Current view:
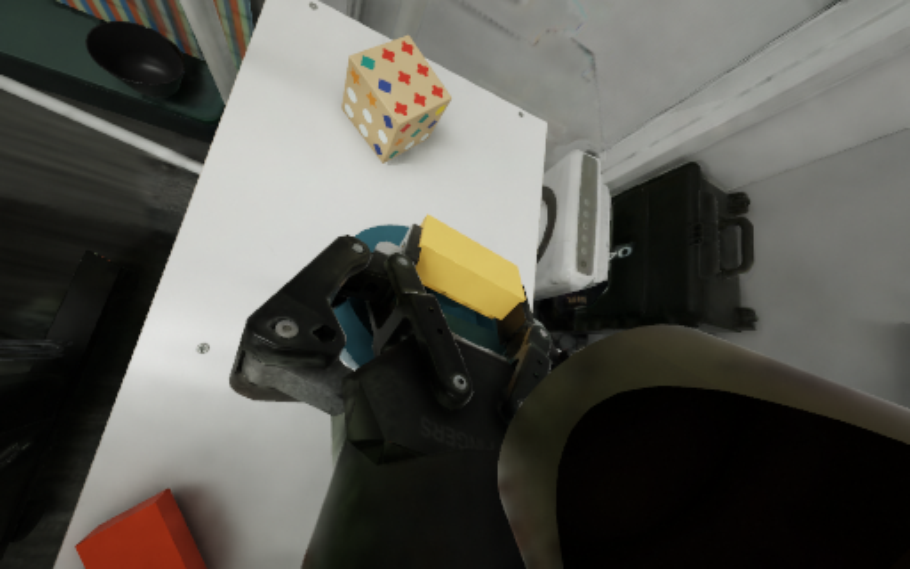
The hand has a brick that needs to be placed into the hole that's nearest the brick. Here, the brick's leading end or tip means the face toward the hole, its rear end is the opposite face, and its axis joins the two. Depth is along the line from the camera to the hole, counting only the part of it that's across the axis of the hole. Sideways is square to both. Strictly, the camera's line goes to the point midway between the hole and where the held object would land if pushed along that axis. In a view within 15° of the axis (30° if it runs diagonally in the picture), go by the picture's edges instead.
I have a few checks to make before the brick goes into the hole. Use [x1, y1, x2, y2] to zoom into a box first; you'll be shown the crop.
[330, 190, 530, 390]
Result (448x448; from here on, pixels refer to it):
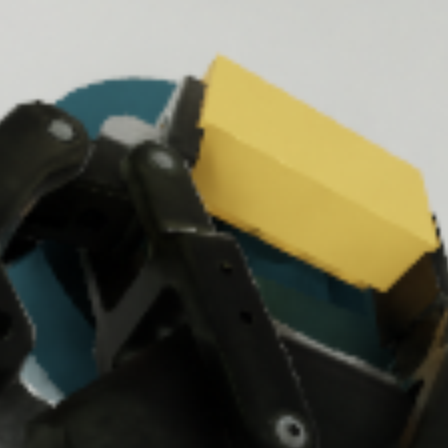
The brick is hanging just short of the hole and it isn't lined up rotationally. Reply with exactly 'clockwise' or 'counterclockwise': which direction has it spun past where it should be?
clockwise
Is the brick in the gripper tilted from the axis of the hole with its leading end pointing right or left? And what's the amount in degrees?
Left, 1°
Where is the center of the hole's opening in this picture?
(259, 232)
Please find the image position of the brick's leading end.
(274, 212)
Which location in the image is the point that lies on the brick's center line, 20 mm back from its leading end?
(317, 159)
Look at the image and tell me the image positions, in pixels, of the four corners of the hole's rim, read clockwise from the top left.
(151, 146), (350, 233), (368, 317), (140, 231)
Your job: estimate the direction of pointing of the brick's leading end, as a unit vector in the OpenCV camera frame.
[-0.53, 0.65, 0.54]
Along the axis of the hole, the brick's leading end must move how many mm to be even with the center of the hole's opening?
6.7 mm
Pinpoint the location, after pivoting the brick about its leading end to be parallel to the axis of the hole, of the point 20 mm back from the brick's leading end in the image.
(317, 158)
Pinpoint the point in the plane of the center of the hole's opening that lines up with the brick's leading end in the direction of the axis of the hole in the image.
(261, 229)
